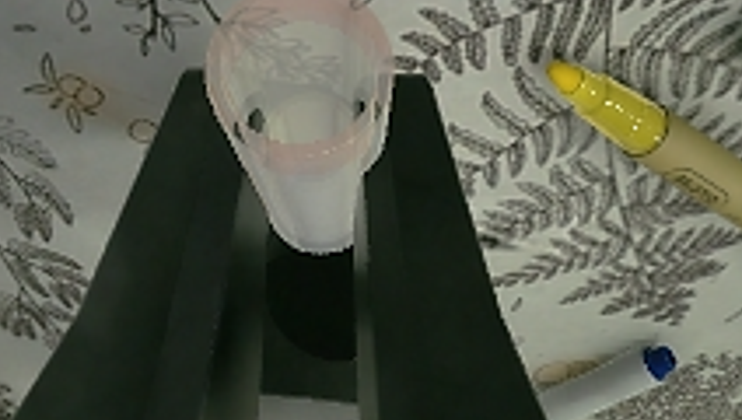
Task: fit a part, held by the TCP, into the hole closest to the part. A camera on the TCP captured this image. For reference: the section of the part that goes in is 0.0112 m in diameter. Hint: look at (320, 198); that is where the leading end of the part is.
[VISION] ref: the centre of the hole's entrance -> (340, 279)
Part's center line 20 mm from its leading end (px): (313, 150)
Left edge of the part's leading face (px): (266, 198)
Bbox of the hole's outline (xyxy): [262, 203, 416, 361]
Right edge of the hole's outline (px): (416, 282)
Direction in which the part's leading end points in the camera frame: [0.03, 0.35, 0.94]
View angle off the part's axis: 11°
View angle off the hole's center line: 16°
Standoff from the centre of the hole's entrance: 7.5 mm
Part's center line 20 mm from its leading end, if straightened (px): (364, 132)
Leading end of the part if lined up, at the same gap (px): (355, 264)
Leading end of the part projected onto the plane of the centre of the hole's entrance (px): (308, 217)
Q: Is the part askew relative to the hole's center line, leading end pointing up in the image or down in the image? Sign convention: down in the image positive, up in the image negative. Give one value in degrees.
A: -5
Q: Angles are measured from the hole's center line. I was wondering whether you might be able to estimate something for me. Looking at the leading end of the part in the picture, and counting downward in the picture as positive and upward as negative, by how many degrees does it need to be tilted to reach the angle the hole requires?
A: +5°
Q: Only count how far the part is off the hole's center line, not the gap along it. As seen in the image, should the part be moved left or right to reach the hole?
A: Right
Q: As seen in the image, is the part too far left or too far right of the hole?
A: Too far left
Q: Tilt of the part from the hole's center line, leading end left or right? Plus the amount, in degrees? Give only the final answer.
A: 12° right
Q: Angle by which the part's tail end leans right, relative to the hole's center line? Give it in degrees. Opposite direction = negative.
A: -12
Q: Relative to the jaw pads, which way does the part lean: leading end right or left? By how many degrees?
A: 0°
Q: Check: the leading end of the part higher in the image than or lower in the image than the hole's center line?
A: Higher
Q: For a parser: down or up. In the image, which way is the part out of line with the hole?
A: up
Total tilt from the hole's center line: 13°
